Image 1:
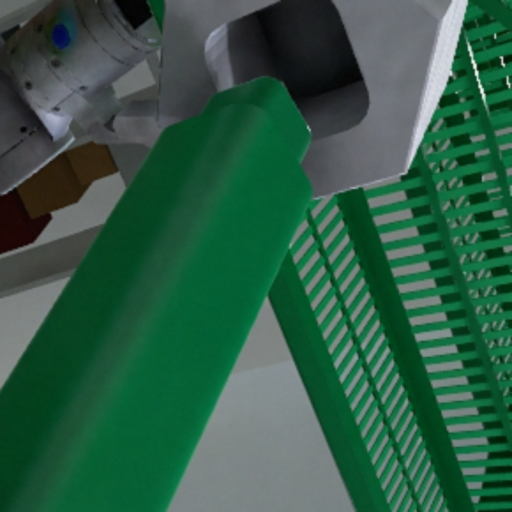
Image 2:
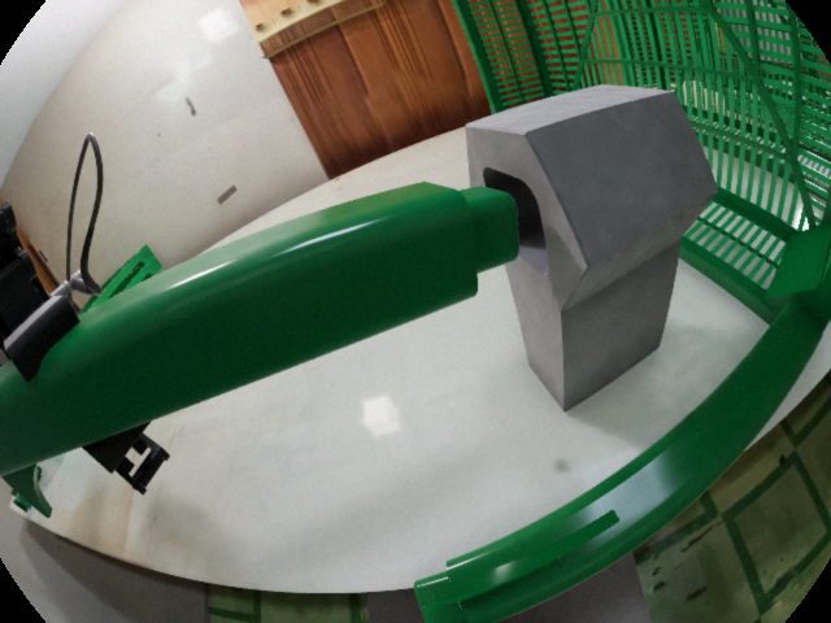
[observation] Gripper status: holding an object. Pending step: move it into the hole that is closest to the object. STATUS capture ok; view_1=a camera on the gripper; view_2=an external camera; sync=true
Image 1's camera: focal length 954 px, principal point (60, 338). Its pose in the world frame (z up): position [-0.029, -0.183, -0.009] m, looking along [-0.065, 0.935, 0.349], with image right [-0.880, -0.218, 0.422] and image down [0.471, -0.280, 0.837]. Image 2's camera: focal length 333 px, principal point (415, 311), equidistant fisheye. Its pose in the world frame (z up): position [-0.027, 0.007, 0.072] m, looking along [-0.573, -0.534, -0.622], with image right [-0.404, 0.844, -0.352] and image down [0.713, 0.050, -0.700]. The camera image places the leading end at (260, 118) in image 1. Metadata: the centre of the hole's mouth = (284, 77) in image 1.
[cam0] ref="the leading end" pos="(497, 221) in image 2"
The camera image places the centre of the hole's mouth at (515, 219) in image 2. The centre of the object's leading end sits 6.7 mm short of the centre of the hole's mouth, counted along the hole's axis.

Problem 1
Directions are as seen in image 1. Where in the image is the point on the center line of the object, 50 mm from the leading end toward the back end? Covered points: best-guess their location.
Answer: (154, 314)
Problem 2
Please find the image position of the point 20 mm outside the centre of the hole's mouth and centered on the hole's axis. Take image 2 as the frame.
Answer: (446, 252)
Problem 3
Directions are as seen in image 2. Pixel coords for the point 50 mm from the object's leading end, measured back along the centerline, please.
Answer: (281, 293)
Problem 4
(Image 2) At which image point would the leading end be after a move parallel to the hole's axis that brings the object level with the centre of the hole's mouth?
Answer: (521, 210)
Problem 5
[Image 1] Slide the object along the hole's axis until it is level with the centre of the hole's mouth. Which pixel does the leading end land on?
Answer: (270, 105)
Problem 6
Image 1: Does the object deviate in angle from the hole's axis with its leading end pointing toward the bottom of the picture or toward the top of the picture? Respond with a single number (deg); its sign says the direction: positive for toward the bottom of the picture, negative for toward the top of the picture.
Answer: -16.1
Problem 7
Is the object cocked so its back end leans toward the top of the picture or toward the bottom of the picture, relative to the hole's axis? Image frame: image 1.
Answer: down
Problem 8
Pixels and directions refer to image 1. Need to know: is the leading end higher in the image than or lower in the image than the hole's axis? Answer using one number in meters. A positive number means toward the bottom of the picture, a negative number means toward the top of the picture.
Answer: 0.0058
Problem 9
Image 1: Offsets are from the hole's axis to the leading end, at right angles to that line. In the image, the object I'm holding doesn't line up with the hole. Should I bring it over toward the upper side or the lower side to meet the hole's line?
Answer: upper
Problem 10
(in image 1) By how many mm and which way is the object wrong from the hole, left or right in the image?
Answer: 1.9 mm left
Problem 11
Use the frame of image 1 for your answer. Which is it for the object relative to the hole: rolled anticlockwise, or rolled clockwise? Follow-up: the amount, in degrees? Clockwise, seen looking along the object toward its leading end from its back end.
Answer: anticlockwise, 2.1°
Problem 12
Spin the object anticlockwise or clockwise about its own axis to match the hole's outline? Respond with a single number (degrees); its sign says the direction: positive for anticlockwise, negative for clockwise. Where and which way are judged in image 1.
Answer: -2.1
